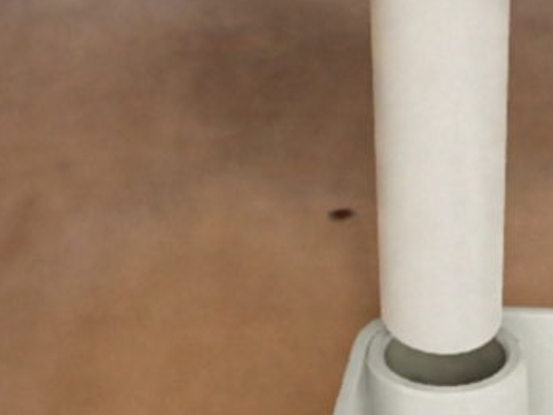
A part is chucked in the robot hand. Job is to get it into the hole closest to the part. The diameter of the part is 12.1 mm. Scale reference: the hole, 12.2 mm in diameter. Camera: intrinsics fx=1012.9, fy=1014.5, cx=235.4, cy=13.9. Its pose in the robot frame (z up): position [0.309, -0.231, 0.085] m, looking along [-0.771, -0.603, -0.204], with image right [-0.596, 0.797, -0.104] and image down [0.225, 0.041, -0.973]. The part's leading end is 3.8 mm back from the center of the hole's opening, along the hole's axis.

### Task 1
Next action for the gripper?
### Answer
Tilt the part's tail end 2.9° left and 11.2° away from the camera, pivoting on its bottom. Shift the part 0.5 mm toward the camera. Then push it straight in.

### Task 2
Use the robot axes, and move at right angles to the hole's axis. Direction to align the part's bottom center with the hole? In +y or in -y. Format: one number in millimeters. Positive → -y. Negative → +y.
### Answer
-0.3

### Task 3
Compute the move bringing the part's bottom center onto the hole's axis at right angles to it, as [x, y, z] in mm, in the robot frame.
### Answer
[0.4, 0.3, 0.0]

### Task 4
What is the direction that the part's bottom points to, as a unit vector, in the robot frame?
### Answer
[-0.15, -0.13, -0.98]
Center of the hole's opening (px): x=444, y=350
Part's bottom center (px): x=440, y=314
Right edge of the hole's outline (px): x=506, y=350
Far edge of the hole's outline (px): x=441, y=319
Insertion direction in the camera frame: [0.10, 0.97, 0.20]
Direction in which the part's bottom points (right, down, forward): [0.08, 0.91, 0.40]
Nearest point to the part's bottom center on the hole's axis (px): x=441, y=317
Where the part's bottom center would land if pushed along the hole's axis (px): x=442, y=348
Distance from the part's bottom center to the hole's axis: 0.5 mm
